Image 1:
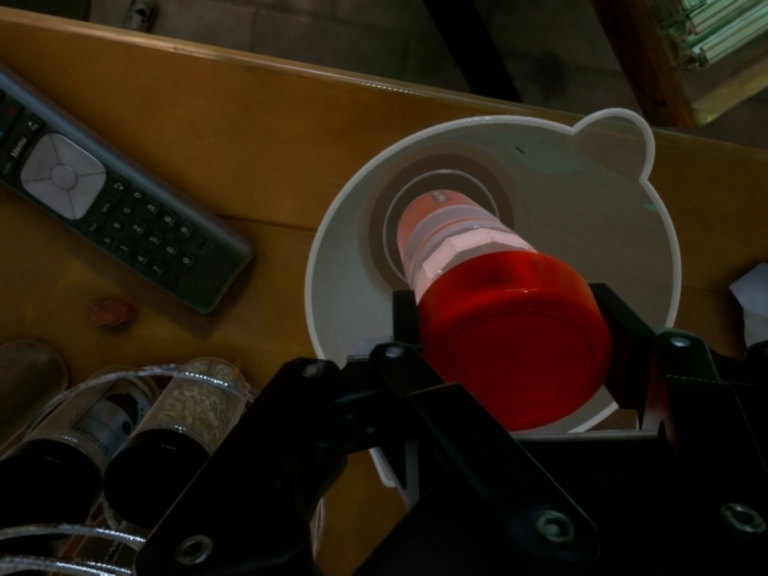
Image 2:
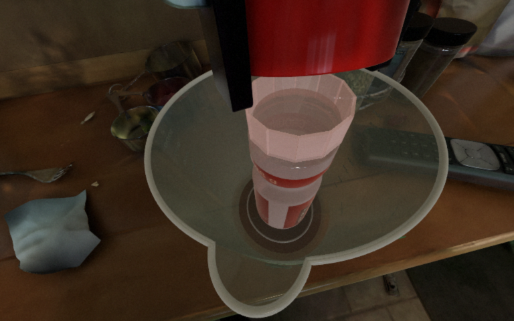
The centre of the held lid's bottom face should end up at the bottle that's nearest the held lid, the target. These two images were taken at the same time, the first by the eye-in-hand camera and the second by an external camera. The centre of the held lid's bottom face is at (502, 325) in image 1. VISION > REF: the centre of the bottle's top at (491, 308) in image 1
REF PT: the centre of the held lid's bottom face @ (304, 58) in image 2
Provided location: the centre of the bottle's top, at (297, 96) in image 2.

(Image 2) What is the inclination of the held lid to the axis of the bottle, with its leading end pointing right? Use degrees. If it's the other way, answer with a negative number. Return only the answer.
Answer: 7
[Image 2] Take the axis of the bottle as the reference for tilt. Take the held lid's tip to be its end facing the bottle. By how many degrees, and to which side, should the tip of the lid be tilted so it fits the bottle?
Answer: 7° to the left
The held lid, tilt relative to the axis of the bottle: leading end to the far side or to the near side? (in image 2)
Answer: near side
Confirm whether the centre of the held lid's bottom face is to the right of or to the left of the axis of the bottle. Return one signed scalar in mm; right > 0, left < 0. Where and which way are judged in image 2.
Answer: 0
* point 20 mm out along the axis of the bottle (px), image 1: (507, 331)
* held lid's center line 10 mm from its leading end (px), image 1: (507, 347)
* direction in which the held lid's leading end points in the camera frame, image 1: [0.03, -0.58, 0.81]
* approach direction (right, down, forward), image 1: [-0.04, -0.30, 0.95]
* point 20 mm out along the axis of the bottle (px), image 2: (304, 46)
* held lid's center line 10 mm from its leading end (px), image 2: (305, 24)
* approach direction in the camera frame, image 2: [0.07, 0.57, 0.82]
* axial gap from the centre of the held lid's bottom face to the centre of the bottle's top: 16 mm
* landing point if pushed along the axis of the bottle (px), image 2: (298, 95)
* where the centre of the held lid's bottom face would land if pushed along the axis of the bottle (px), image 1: (490, 308)
